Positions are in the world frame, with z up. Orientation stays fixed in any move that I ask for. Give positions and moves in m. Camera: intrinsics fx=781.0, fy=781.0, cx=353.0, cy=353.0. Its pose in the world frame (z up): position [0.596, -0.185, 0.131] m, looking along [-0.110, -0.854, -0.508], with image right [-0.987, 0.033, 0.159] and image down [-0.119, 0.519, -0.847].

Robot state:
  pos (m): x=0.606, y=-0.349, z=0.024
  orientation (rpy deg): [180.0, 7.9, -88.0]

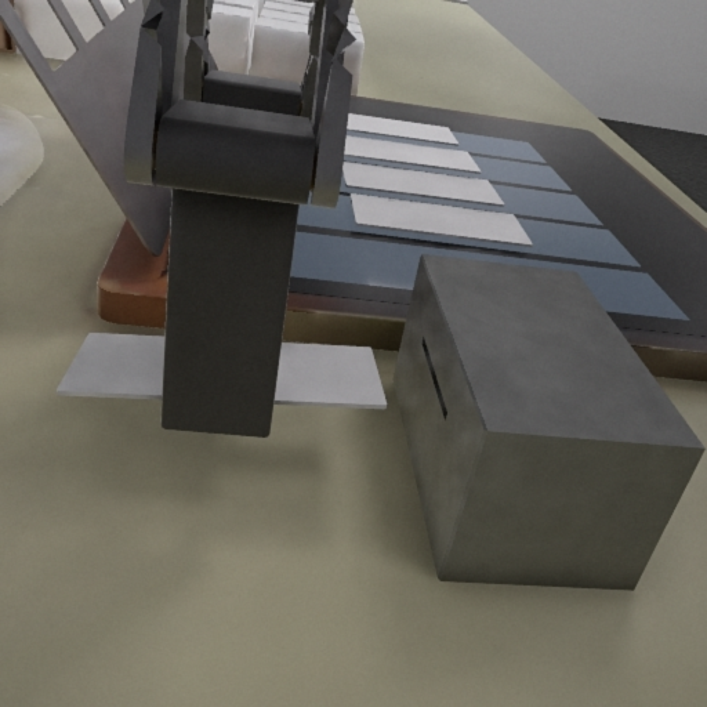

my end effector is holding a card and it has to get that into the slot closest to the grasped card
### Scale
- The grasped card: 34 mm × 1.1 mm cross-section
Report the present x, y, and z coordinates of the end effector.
x=0.606, y=-0.349, z=0.024
